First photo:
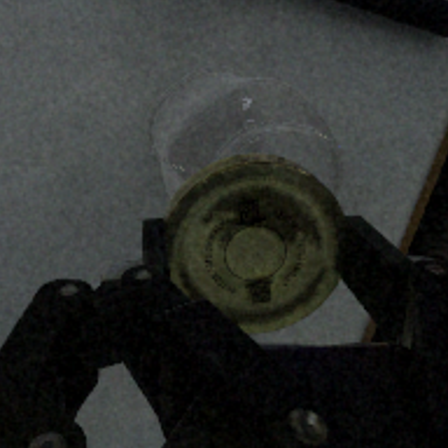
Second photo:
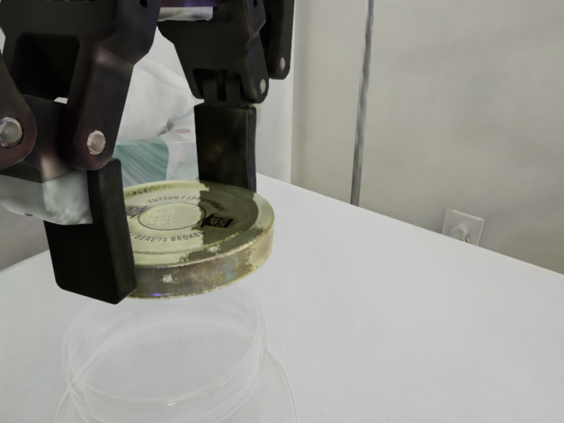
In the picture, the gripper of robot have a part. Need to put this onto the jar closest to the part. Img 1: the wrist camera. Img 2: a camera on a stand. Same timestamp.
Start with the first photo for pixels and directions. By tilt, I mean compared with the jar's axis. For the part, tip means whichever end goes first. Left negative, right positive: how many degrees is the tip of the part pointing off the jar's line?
3.6°
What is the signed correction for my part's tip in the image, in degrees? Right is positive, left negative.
-3.6°
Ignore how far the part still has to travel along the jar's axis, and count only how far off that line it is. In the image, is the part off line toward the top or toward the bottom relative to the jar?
Toward the bottom
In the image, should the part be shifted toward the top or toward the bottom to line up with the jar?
Toward the top
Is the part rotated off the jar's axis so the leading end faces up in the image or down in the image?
Up
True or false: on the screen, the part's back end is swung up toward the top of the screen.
False
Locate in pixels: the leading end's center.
(248, 240)
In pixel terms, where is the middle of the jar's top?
(285, 201)
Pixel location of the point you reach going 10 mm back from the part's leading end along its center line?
(254, 253)
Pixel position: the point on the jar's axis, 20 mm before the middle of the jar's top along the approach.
(306, 219)
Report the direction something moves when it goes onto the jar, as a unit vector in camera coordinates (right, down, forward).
[-0.08, -0.26, 0.96]
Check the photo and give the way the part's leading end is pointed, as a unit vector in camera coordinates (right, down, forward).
[-0.01, -0.29, 0.96]
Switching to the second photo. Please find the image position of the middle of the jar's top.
(166, 322)
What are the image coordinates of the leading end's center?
(175, 242)
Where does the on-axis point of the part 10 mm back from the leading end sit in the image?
(173, 215)
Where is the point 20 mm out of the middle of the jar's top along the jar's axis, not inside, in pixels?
(159, 269)
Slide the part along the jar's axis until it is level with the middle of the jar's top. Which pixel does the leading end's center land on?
(180, 280)
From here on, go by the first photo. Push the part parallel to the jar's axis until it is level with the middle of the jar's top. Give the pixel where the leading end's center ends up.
(237, 223)
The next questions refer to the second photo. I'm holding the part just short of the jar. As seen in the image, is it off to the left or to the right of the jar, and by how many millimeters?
To the right, 5.8 mm
